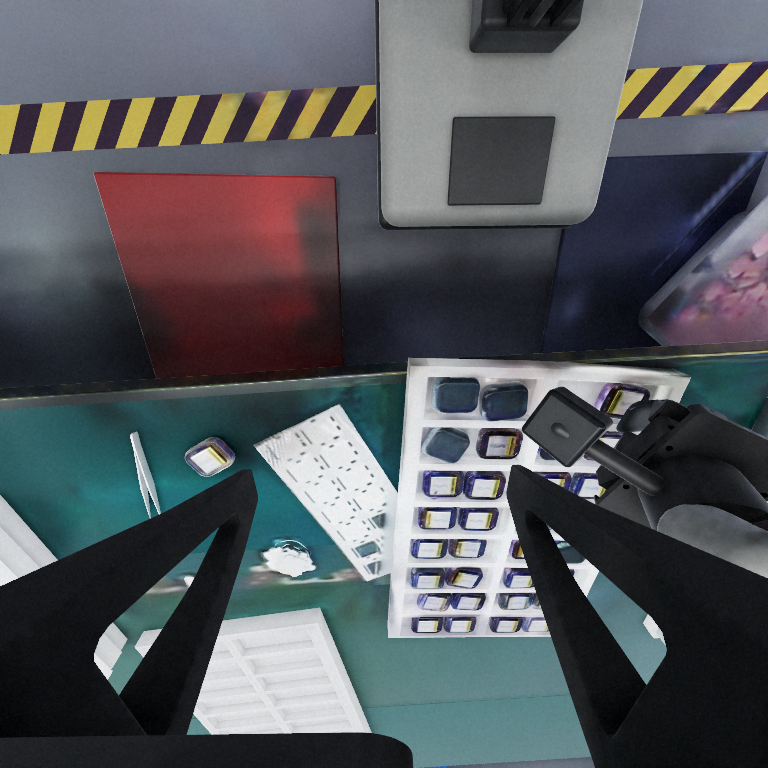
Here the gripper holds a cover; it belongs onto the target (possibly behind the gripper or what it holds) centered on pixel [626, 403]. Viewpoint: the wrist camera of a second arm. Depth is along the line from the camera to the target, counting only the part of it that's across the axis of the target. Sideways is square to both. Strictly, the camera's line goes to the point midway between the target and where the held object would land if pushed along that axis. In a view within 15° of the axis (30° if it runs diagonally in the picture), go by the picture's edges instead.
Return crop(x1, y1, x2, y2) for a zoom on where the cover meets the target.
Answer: crop(580, 350, 700, 470)
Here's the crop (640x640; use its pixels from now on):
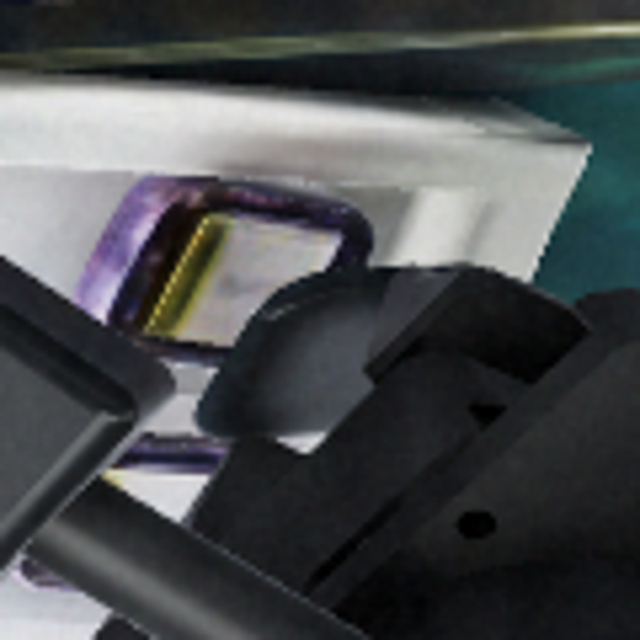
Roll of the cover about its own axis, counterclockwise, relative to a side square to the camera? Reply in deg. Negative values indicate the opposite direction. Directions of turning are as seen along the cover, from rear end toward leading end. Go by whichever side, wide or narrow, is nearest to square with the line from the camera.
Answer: +33
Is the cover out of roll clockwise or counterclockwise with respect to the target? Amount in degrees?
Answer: 8 degrees counterclockwise
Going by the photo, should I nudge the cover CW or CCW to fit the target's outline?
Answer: Nudge it 8° CW.
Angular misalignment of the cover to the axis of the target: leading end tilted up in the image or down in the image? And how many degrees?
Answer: 5 degrees up
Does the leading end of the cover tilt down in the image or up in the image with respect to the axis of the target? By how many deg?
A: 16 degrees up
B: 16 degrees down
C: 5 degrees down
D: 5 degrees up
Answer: D
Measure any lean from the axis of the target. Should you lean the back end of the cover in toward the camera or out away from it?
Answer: toward
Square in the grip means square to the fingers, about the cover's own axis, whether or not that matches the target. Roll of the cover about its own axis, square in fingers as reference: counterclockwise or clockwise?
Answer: counterclockwise
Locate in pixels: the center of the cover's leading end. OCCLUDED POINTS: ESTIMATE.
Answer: [338, 351]
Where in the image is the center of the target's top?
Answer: [245, 286]
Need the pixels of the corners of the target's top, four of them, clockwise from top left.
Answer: [207, 213], [350, 235], [281, 356], [142, 336]
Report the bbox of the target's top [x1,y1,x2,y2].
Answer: [142, 213, 350, 356]
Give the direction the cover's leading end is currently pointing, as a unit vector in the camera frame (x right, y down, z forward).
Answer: [-0.14, -0.57, 0.81]
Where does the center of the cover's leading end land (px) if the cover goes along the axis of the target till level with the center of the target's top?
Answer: [232, 280]
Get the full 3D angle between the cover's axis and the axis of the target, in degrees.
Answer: 13
